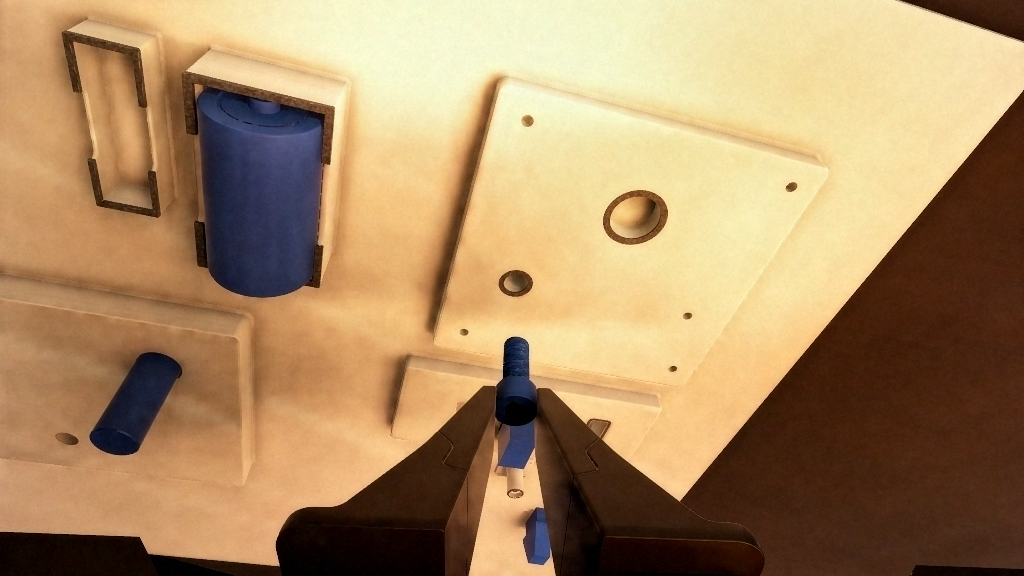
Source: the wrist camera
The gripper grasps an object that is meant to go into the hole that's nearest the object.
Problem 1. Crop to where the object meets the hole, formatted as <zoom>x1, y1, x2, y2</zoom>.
<zoom>430, 250, 650, 470</zoom>
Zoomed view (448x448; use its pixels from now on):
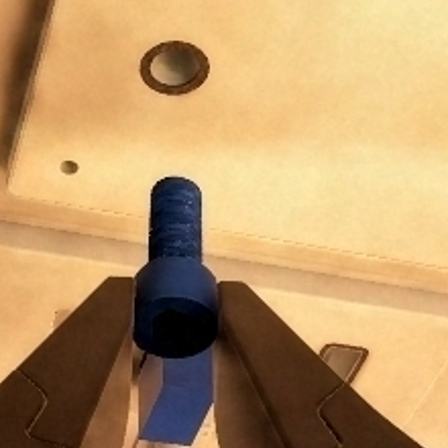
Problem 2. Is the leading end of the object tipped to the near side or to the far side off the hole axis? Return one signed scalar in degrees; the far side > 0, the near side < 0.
4
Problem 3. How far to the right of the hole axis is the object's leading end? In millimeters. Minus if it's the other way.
-0.8
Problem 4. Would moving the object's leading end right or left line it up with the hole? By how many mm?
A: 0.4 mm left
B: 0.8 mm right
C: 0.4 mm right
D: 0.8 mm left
B
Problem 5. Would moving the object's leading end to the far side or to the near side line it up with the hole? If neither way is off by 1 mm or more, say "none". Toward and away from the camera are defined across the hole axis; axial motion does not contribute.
Far side
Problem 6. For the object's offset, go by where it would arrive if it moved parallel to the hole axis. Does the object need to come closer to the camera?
No.
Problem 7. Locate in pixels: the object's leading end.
(176, 193)
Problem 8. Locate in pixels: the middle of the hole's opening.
(174, 68)
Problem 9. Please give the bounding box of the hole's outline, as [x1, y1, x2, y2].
[150, 49, 199, 87]
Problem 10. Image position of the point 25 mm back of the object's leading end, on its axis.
(173, 312)
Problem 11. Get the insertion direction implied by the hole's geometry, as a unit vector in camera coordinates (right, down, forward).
[-0.03, -0.64, 0.77]
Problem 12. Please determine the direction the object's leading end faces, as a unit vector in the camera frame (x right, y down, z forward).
[0.02, -0.59, 0.81]
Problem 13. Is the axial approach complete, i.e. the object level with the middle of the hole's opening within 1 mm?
No
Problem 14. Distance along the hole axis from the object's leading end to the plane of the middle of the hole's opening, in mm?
34.4 mm
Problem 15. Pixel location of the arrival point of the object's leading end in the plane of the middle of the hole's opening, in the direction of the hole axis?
(169, 56)
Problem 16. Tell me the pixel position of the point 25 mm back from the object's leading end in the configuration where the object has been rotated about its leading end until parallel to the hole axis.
(181, 320)
